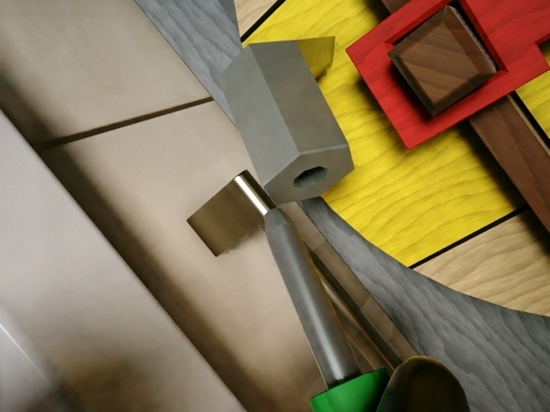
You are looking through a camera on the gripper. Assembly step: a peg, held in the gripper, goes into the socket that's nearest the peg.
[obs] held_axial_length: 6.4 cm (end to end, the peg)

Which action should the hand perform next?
Move the peg 10.6 mm right and 4.2 mm to the near side. Then slide it straight in.
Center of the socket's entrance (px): (310, 177)
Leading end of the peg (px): (272, 212)
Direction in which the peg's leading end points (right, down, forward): [-0.36, -0.84, 0.41]
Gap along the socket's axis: 1.9 mm
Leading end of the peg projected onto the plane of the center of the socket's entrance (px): (269, 204)
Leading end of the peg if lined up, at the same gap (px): (314, 185)
